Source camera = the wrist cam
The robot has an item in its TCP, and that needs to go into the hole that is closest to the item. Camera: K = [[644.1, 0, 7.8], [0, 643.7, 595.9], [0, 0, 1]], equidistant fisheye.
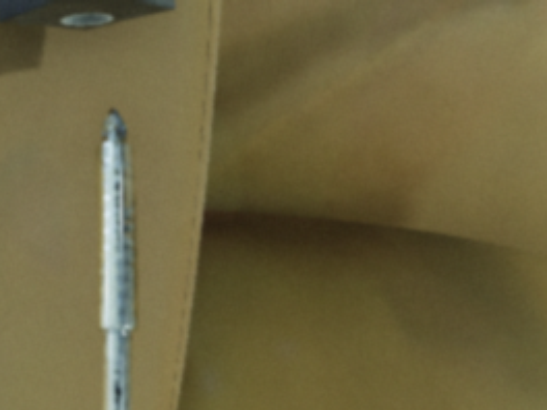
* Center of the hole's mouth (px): (87, 19)
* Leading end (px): (112, 108)
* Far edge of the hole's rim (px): (87, 24)
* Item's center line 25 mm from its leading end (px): (115, 199)
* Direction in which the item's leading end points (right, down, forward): [-0.01, -0.96, -0.29]
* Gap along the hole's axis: 26 mm
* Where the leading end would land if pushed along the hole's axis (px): (101, 11)
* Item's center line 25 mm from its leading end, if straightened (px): (121, 203)
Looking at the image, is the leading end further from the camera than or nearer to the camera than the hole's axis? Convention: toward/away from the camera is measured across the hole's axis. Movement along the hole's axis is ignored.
Nearer
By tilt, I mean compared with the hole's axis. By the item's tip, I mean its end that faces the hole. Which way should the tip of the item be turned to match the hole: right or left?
Left
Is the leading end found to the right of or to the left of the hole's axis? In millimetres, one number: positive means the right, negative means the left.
4
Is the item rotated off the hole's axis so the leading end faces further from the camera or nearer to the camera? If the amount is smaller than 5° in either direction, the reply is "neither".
Further
